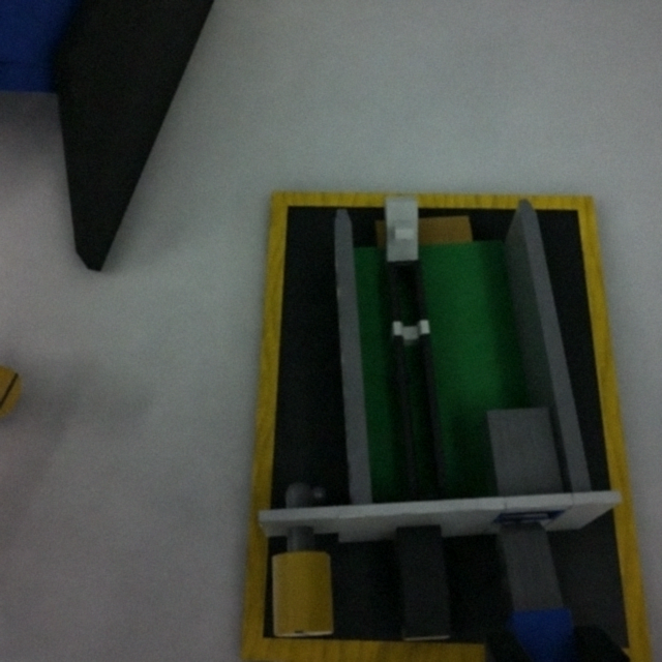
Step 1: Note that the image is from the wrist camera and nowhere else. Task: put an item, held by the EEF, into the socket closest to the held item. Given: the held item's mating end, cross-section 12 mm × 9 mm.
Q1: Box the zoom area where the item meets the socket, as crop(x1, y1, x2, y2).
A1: crop(420, 452, 630, 662)
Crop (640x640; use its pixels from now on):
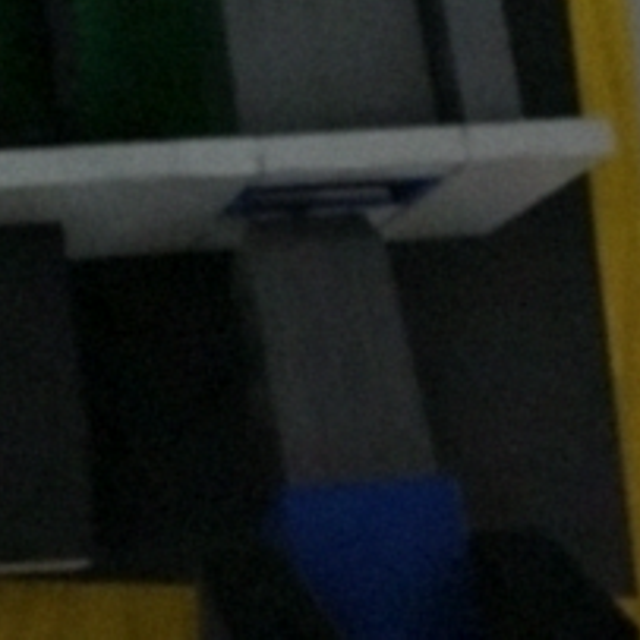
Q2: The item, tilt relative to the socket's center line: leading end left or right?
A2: left
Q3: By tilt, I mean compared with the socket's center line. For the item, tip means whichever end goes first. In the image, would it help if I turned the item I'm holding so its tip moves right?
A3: Yes
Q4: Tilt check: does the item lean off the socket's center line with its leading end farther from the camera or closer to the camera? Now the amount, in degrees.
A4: 10° farther
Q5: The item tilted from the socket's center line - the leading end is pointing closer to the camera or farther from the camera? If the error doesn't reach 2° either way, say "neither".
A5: farther
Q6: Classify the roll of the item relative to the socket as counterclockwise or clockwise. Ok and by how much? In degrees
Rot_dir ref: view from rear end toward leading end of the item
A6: 1° counterclockwise
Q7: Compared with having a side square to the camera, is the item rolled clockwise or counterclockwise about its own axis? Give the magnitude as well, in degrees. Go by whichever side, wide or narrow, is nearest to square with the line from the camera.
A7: 13° clockwise
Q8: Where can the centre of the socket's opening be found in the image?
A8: [330, 196]
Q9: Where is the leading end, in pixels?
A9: [299, 228]
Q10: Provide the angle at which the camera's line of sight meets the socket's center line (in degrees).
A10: 80
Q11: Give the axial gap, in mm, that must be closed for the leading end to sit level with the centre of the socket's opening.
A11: 2.4 mm
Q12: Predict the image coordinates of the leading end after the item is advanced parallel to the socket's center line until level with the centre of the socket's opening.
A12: [294, 200]
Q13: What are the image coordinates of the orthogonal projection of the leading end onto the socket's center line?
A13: [335, 223]
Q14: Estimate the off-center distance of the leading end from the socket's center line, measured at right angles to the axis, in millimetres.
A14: 3.1
